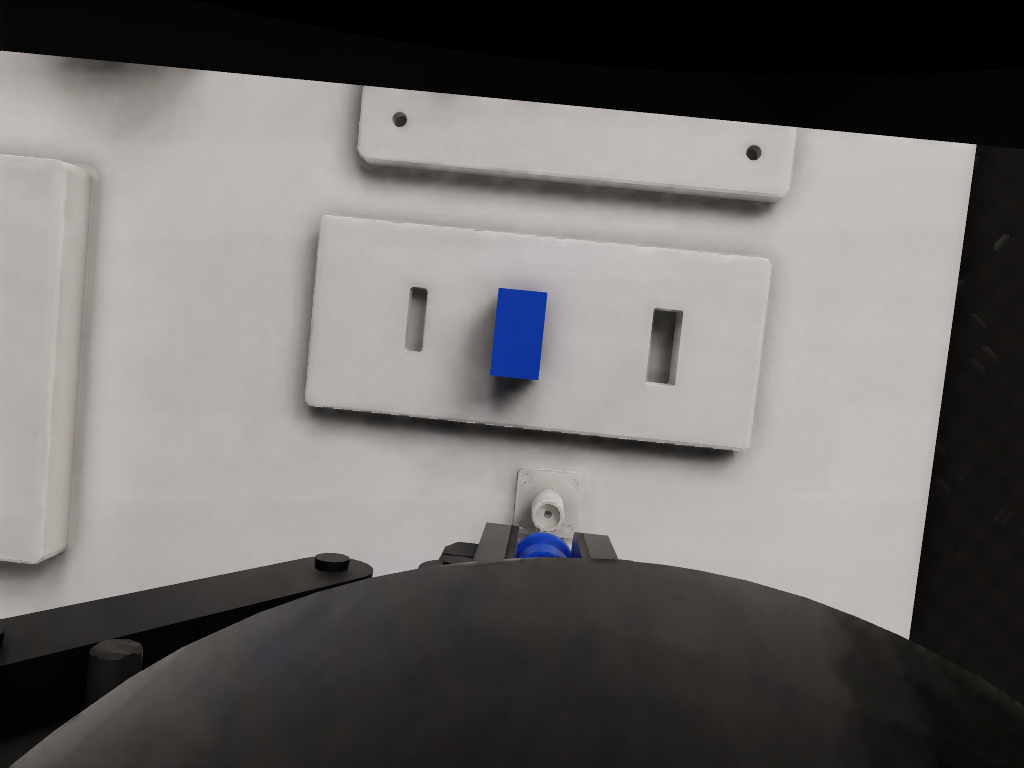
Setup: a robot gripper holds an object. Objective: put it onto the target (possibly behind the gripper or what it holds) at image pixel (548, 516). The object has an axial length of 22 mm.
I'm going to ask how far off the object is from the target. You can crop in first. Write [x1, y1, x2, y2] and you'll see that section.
[470, 450, 640, 620]
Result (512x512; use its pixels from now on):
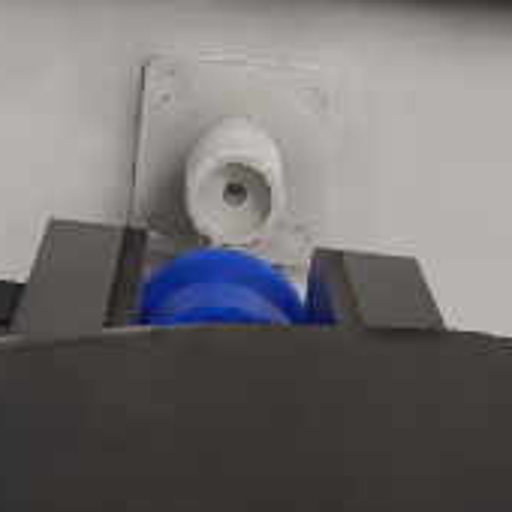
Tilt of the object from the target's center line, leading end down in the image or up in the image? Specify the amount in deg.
down, 0.4°
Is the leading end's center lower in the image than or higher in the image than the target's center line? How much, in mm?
lower, 2.8 mm
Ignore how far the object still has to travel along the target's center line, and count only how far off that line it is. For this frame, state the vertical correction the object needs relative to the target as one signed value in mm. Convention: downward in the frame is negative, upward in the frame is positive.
+2.8 mm
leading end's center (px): (216, 341)
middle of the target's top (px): (235, 200)
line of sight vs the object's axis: 15.3°
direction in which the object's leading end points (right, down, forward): [0.03, -0.06, 1.00]
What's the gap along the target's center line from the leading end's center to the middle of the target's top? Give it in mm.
Hard to tell from nearly end-on: probably 16 to 39 mm. A side view would settle it.
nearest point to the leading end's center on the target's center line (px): (237, 302)
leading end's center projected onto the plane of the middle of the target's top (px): (217, 233)
